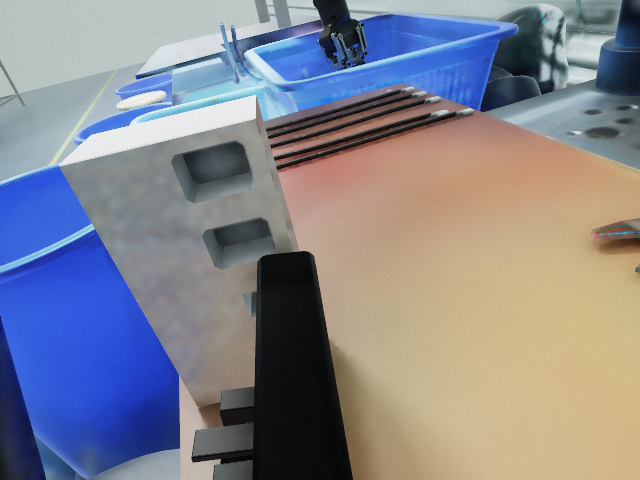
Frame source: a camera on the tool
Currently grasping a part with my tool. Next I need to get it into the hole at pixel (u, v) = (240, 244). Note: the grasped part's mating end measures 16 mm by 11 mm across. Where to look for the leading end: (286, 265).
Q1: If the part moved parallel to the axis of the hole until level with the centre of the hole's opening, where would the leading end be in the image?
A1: (285, 253)
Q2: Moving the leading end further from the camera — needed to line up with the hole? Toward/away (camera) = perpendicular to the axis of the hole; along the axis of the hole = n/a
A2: no
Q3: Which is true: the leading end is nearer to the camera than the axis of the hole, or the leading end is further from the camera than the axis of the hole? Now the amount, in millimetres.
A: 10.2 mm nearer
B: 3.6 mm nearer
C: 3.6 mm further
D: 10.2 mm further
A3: C
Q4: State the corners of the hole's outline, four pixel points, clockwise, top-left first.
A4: (199, 231), (265, 215), (278, 255), (216, 270)
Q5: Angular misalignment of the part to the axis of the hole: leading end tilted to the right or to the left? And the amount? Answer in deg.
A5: 1 degree right
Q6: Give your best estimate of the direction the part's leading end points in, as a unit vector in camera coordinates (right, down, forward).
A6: [-0.11, -0.54, 0.84]
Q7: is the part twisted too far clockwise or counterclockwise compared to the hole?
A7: clockwise
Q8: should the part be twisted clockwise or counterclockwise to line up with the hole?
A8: counterclockwise
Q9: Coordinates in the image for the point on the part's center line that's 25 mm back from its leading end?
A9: (291, 326)
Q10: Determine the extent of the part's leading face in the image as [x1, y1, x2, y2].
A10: [258, 247, 314, 283]
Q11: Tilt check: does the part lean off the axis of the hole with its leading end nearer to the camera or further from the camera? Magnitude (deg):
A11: 1 degree nearer
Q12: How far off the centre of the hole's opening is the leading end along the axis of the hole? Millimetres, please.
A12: 6.7 mm
